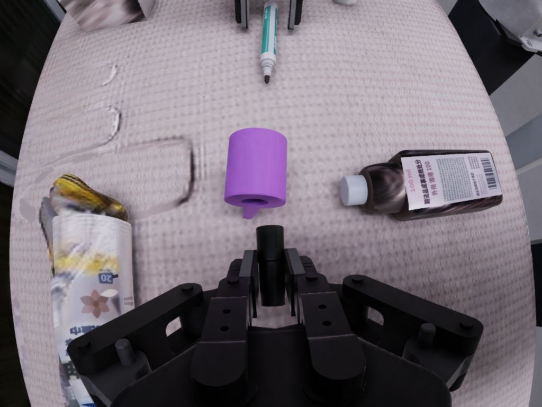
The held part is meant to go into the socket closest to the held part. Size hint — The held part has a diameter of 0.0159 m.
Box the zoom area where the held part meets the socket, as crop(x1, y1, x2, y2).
crop(160, 130, 360, 330)
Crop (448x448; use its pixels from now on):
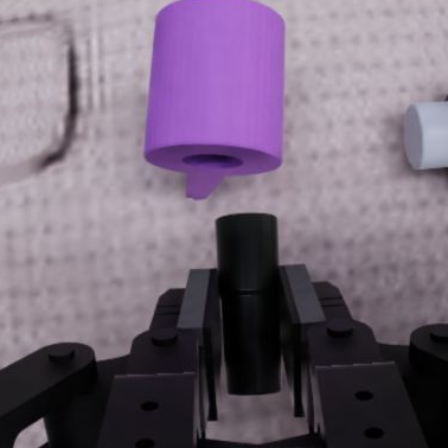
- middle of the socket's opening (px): [213, 161]
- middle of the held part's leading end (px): [246, 218]
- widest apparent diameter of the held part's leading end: 63 px
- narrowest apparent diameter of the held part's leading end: 12 px
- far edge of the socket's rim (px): [213, 168]
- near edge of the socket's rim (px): [212, 154]
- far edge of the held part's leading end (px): [245, 224]
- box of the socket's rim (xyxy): [182, 154, 243, 168]
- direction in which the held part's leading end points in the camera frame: [-0.05, -0.96, 0.28]
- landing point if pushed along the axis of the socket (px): [248, 156]
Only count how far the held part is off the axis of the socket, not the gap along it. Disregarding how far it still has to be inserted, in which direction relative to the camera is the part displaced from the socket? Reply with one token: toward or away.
toward
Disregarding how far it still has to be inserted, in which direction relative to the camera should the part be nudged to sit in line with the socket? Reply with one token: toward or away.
away
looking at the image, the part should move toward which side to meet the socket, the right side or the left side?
the left side
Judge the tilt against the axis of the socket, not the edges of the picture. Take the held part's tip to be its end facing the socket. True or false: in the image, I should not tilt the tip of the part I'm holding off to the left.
True
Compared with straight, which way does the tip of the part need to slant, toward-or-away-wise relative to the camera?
Toward the camera
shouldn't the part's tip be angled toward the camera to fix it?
yes
